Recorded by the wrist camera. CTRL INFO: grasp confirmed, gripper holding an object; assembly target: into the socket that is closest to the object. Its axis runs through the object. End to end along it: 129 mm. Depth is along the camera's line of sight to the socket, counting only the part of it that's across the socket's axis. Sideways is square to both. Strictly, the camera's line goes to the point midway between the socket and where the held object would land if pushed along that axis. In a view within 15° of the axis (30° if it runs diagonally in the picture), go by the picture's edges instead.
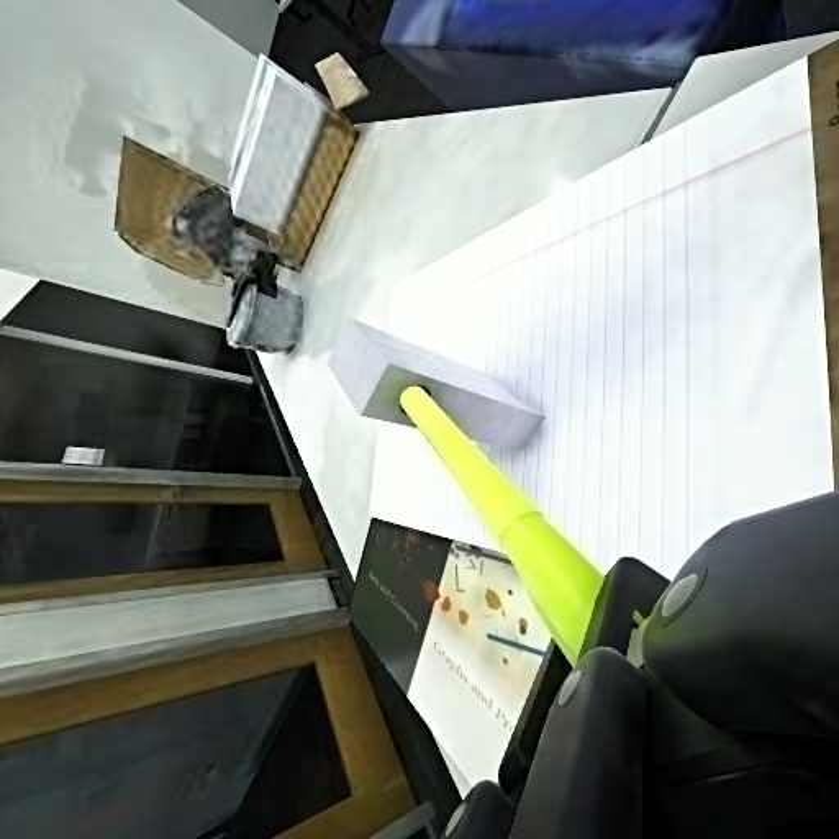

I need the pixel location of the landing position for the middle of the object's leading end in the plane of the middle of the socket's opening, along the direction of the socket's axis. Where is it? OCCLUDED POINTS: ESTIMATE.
(408, 393)
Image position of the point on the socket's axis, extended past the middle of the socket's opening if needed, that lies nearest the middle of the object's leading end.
(418, 404)
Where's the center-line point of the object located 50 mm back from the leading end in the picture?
(471, 470)
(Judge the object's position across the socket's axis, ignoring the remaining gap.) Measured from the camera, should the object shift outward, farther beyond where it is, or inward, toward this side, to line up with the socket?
Outward
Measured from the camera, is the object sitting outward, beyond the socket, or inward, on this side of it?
Inward
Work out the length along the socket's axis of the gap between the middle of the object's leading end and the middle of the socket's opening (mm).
2.4 mm
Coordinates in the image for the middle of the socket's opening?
(415, 400)
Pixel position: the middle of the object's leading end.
(411, 396)
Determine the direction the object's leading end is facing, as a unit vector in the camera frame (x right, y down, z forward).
[-0.37, -0.48, 0.79]
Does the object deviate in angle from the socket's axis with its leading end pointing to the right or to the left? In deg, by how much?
right, 1 degree
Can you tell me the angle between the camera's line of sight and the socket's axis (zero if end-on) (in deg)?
43 degrees
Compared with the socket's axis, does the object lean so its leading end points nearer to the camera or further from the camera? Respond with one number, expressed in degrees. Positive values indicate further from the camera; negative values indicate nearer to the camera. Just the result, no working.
8
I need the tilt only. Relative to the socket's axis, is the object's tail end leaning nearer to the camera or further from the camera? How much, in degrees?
nearer, 8 degrees
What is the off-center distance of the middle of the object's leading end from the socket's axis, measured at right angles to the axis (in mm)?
5.7 mm
